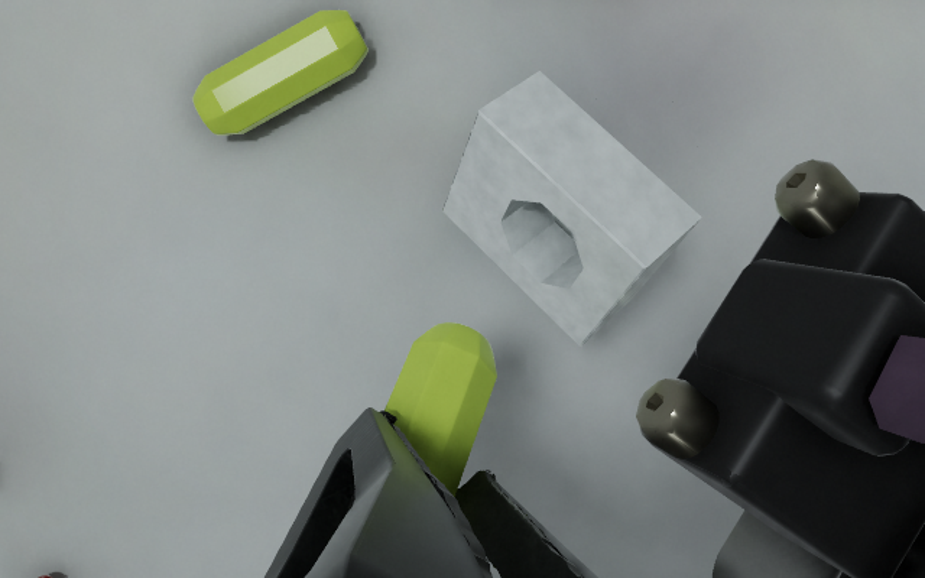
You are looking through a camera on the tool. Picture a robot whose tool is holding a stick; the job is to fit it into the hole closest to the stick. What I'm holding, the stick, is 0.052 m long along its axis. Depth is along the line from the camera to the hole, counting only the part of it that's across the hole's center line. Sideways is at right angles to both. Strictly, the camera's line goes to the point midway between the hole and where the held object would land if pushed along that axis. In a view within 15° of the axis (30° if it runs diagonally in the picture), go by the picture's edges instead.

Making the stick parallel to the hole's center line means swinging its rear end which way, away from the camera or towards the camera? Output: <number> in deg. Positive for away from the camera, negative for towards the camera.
5
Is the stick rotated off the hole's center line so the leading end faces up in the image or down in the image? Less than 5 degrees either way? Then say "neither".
Up
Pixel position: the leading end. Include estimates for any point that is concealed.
(462, 339)
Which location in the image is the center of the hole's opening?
(540, 244)
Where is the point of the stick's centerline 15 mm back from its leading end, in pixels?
(438, 399)
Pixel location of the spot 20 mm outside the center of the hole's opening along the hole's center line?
(482, 291)
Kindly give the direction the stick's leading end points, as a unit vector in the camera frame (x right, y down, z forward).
[0.32, -0.79, 0.52]
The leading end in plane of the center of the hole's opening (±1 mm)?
No
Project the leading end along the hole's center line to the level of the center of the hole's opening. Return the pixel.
(557, 259)
